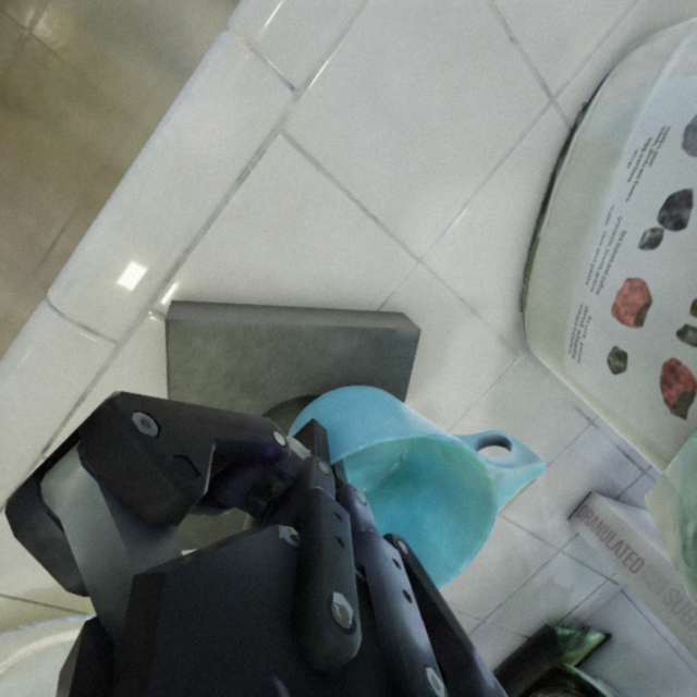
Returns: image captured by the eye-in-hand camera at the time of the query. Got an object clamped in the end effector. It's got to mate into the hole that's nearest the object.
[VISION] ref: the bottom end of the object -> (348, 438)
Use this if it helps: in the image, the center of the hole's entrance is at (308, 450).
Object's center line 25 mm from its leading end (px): (361, 469)
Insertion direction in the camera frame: [-0.25, -0.42, 0.87]
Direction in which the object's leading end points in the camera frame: [-0.26, -0.42, 0.87]
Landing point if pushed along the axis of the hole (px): (338, 414)
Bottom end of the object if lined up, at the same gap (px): (315, 477)

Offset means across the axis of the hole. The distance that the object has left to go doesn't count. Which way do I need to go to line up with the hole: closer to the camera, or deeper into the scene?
Deeper into the scene.

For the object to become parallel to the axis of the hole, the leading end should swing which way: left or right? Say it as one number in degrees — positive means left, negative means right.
0

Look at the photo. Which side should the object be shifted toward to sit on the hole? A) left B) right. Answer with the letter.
A
